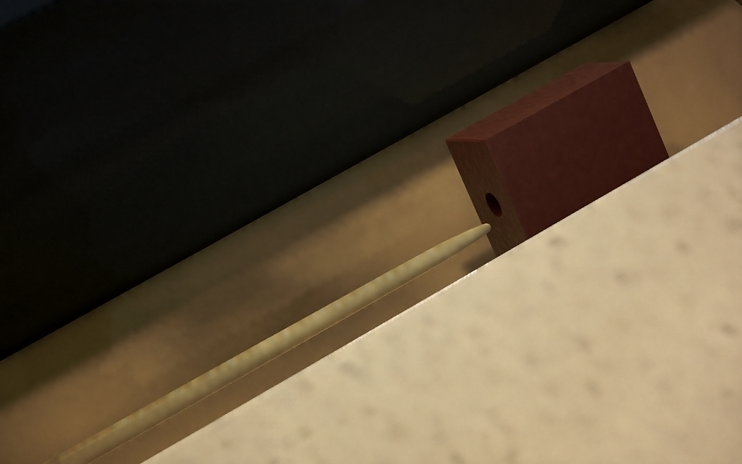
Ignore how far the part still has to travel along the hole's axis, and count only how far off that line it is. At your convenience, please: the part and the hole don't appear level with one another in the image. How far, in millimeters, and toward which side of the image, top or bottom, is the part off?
Toward the bottom, 5 mm
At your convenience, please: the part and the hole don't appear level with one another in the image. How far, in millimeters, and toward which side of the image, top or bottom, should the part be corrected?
Toward the top, 5 mm
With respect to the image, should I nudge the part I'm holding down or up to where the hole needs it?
up
